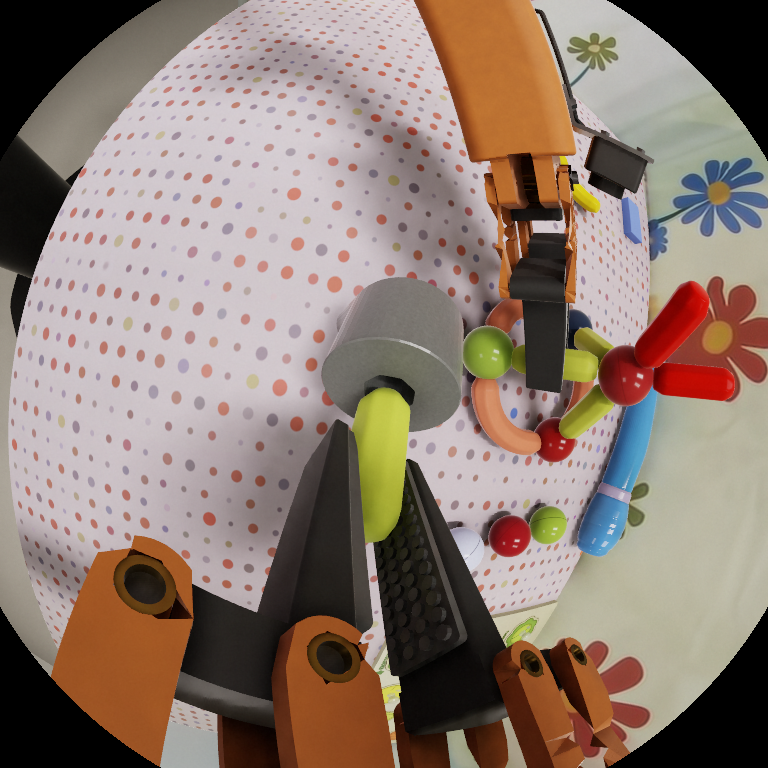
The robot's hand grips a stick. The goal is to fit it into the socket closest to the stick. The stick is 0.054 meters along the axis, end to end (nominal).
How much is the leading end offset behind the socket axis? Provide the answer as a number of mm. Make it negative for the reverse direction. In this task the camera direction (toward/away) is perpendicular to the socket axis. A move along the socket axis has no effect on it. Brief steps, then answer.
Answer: Leading end at (386, 400), socket at (389, 393)
Gap along the axis ≈ 2.2 mm
Pushed straight in, it lands at (387, 395)
Its miss has a component of 2.6 px away from the viewer
Scale that way ≈ 1.65 px/mm
Offset = 2.6 / 1.65 = 1.6 mm
Answer: 1.6

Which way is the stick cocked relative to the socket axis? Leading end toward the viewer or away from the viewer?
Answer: Away

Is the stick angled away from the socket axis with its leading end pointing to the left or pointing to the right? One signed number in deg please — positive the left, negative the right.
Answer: 2
